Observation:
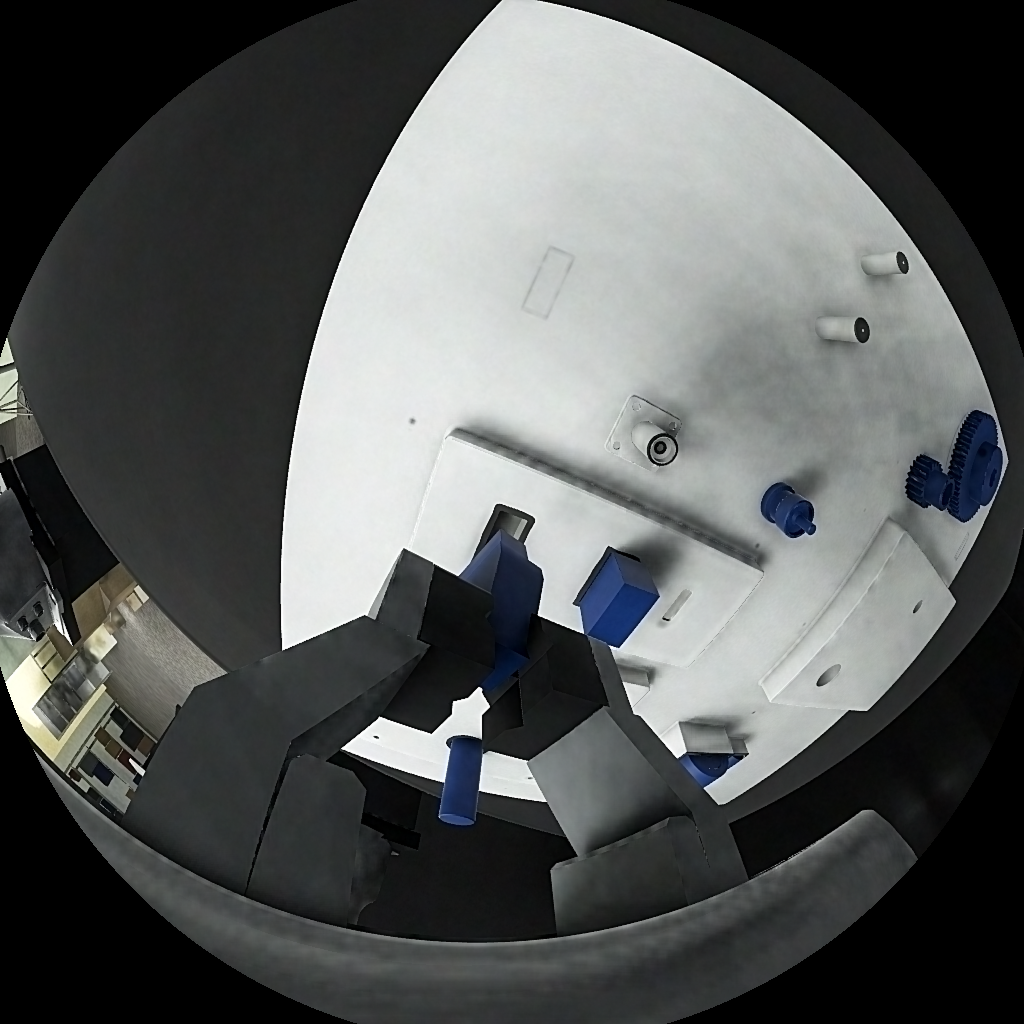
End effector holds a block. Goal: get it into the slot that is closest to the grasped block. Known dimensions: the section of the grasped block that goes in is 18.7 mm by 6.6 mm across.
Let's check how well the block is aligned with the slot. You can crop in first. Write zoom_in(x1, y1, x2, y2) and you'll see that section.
zoom_in(300, 410, 600, 710)
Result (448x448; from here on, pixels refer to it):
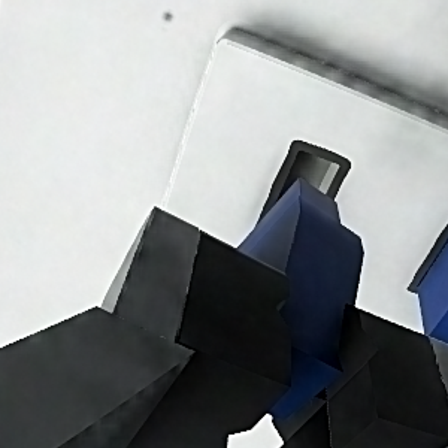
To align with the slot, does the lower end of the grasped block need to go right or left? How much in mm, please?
2.8 mm right
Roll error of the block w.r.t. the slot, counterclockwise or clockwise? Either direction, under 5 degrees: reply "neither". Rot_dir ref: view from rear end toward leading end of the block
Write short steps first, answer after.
Across its leading end, its midline runs from [257, 224] to [295, 248]
Matched to the slot, that would run from [254, 229] to [298, 243]
So it's rolled about 17° clockwise
Answer: Clockwise
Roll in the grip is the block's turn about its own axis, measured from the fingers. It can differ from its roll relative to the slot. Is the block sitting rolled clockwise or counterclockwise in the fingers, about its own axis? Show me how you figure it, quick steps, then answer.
Across its leading end, its midline runs from [257, 224] to [295, 248]
Square in the fingers, that would run from [256, 226] to [296, 246]
So it's rolled about 7° clockwise
Answer: Clockwise
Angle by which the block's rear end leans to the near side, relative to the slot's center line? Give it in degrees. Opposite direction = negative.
2
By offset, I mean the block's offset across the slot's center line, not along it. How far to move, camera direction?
10.5 mm away from the camera.
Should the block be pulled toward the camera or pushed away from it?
pushed
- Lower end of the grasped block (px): [276, 236]
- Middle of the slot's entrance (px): [300, 200]
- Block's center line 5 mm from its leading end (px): [276, 257]
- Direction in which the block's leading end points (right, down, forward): [-0.06, -0.41, 0.91]
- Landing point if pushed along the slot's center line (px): [293, 149]
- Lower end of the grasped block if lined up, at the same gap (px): [286, 296]
